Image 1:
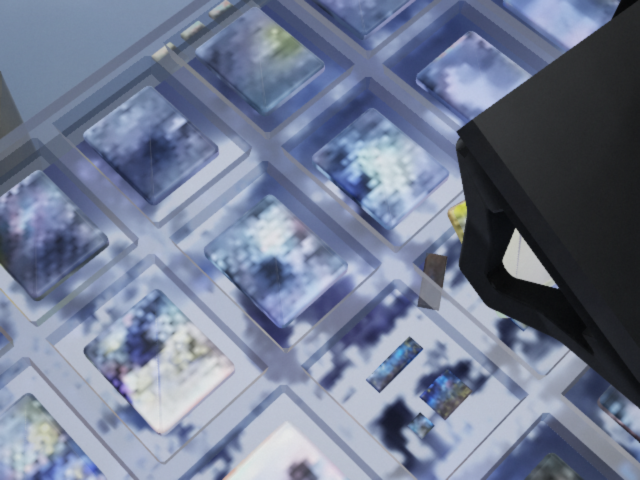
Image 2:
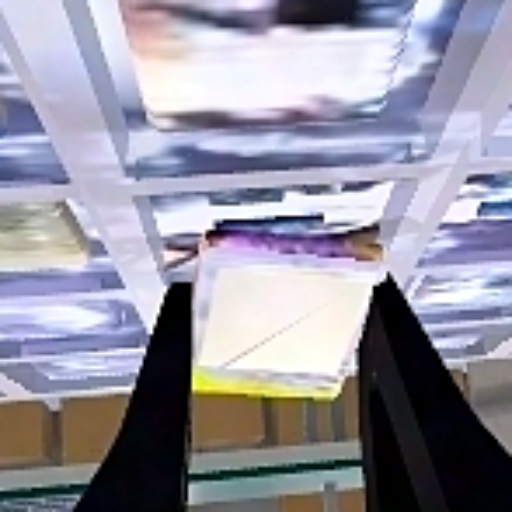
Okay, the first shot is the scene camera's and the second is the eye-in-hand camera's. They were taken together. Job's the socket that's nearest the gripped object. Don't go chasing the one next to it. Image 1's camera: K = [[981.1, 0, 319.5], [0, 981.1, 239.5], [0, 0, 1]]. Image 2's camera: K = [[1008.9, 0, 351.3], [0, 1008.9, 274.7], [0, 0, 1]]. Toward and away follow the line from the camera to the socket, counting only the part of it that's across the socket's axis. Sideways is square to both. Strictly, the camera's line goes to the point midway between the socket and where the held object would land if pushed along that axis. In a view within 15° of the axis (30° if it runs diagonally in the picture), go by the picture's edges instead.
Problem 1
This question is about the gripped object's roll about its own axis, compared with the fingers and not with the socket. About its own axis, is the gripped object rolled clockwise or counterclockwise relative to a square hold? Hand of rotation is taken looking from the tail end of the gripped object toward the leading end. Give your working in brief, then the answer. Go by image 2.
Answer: Across its leading end, its midline runs from (188, 300) to (359, 313)
Square in the fingers, that would run from (187, 306) to (360, 306)
So it's rolled about 7° clockwise
Answer: Clockwise

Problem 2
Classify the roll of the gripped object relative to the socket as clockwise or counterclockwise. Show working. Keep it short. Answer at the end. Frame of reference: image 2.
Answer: Across its leading end, its midline runs from (188, 300) to (359, 313)
Matched to the socket, that would run from (188, 311) to (361, 301)
So it's rolled about 12° clockwise
Answer: Clockwise

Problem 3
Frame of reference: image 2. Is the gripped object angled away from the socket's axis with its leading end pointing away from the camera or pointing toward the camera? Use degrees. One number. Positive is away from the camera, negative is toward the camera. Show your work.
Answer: If it were straight, the gripped object would be seen about 77° from end-on
It's seen about 49° from end-on
Its tail end leans 77 - 49 = 28° toward the camera, so its leading end points away from the camera
Answer: +28

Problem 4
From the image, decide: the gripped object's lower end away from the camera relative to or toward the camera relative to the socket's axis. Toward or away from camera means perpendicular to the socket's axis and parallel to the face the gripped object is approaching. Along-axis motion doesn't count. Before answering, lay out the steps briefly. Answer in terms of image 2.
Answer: Image 2: leading end at (275, 306), socket at (275, 239)
Image 1: leading end at (508, 243), socket at (520, 275)
Let g be the gap along the axis, d the offset away from image 2's camera, and s the offset to the right in image 2
s ≈ -0.8 mm
In image 2 it looks 10.2 mm out along the axis: 0.96 g + 0.28 d = 10.2
In image 1 it looks -6.3 mm across the axis (right is positive): -0.96 d - 0.26 s = -6.3
Solving: g = 8.6 mm, d = 6.8 mm
Answer: Away
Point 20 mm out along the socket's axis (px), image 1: (536, 242)
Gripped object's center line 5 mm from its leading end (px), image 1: (518, 241)
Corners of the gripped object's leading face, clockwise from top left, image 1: (443, 211), (518, 168), (570, 275), (498, 321)
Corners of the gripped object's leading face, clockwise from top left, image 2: (203, 222), (386, 240), (335, 375), (175, 366)
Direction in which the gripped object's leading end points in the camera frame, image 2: [-0.11, -0.74, 0.67]
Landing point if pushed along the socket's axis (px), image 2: (271, 252)
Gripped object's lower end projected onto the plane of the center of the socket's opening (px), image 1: (502, 257)

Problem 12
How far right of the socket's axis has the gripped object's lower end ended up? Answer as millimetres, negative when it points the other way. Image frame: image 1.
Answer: -6.3

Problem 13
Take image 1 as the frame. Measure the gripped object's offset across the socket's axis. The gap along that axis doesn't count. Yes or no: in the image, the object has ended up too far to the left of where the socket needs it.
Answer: Yes
